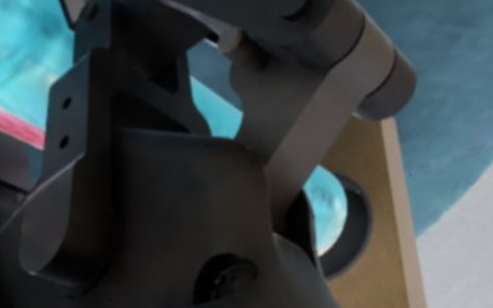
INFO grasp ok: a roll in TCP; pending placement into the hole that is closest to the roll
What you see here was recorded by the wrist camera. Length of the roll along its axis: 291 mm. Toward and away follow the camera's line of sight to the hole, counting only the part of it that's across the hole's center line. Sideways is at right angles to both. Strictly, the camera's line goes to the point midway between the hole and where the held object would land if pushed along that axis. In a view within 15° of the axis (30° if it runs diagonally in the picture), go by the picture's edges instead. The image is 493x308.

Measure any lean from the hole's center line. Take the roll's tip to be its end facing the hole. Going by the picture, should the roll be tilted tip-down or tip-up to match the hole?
tip-down

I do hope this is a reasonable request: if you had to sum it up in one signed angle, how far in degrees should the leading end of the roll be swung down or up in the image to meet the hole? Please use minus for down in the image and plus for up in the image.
-5°
